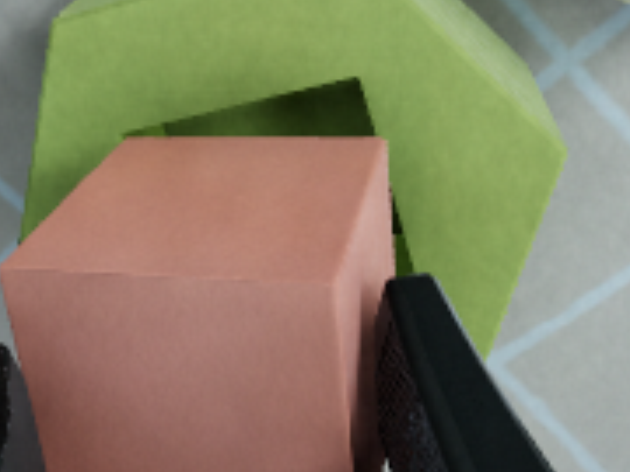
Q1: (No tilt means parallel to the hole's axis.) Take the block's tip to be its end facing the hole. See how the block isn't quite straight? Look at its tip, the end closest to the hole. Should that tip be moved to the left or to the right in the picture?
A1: Left
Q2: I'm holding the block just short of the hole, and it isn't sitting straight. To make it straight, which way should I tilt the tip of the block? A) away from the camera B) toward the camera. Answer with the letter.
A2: A
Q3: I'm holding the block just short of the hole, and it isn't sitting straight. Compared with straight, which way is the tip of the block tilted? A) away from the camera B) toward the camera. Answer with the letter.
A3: B
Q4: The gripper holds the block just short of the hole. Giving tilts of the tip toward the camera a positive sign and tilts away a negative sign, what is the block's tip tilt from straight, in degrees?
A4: +2°
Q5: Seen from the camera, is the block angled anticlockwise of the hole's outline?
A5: No
